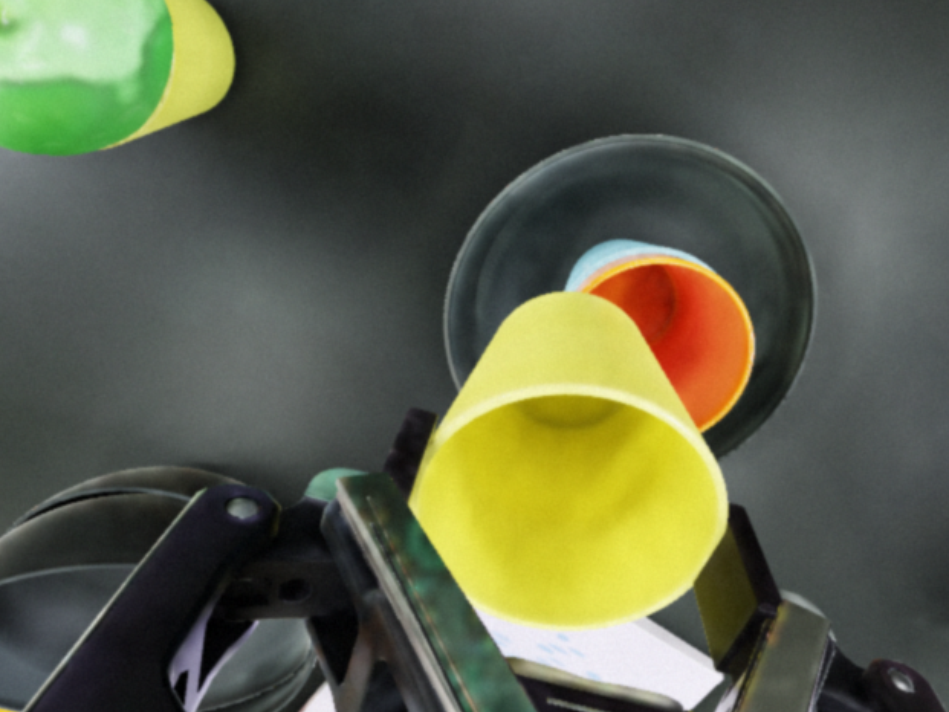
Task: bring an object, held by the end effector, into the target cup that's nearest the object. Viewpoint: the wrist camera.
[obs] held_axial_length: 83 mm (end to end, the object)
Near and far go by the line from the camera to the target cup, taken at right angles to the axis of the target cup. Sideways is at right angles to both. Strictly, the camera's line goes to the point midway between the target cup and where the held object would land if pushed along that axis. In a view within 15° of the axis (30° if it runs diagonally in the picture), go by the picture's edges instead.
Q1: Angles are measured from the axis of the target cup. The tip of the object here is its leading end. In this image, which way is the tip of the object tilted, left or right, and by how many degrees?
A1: Right, 6 degrees
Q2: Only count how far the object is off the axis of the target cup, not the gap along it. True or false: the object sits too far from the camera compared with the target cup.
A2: False
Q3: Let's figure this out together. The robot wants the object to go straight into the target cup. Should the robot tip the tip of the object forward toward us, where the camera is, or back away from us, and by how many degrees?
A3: Back away from us, 6 degrees.
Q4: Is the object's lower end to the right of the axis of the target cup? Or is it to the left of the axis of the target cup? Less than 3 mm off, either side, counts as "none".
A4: Left
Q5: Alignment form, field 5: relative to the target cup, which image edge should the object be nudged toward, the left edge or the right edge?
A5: Right edge
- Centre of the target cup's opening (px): (654, 358)
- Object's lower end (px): (568, 361)
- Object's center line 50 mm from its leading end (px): (567, 444)
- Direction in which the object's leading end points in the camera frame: [0.01, -0.49, 0.87]
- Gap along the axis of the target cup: 1.79 cm
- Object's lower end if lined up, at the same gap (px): (663, 375)
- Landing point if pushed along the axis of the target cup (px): (565, 345)
